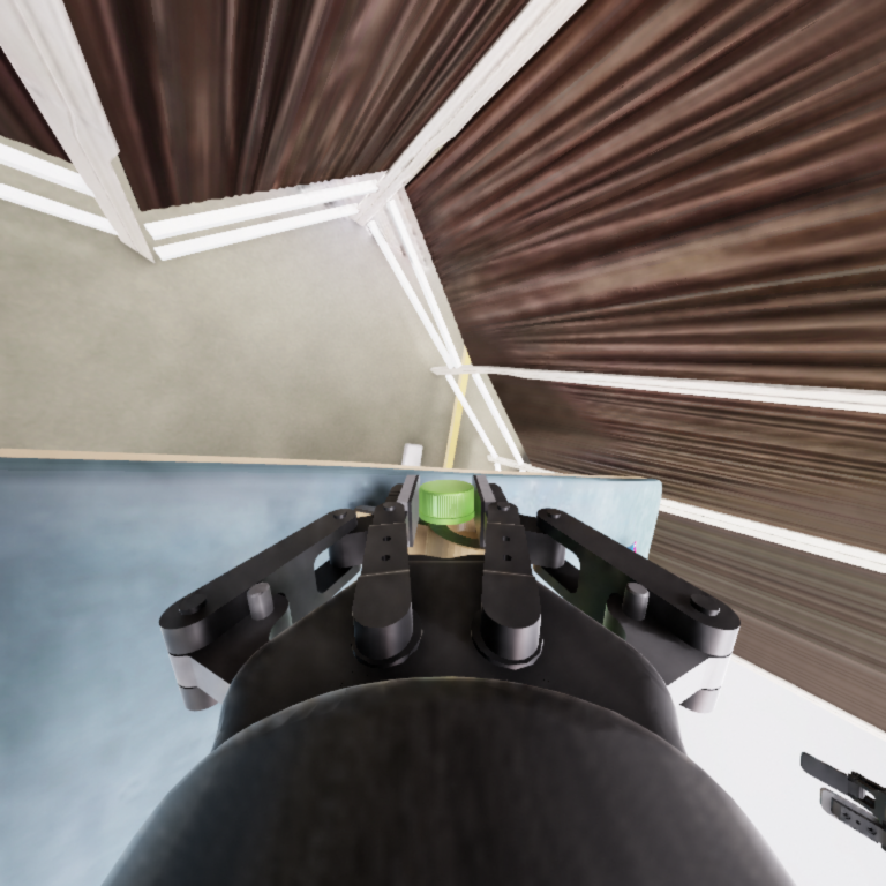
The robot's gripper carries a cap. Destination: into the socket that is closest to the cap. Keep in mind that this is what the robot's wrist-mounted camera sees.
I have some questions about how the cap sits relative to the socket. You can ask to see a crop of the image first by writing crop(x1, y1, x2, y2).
crop(360, 440, 530, 610)
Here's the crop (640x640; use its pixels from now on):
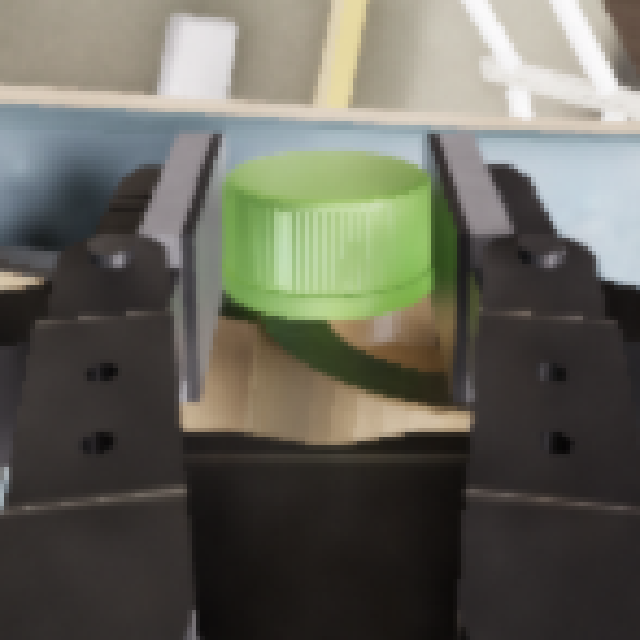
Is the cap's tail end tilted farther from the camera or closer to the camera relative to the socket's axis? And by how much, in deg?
closer, 0.9°
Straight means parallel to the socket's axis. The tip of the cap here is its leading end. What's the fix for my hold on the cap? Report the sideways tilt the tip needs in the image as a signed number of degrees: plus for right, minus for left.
-7.4°
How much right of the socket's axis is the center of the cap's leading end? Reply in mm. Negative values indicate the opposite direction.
-15.8
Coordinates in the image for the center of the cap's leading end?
(328, 279)
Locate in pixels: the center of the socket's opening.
(433, 326)
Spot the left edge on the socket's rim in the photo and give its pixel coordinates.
(327, 310)
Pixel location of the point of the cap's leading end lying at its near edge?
(316, 320)
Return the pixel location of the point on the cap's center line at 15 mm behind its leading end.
(327, 178)
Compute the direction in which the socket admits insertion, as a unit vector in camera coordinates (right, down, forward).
[-0.12, 0.99, 0.11]
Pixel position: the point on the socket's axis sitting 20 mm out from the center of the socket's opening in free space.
(451, 193)
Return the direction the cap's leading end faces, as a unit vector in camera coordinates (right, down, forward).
[0.01, 0.99, 0.11]
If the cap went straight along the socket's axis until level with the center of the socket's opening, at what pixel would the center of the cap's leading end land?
(323, 312)
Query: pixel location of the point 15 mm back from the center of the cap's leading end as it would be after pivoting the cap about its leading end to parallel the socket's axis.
(340, 178)
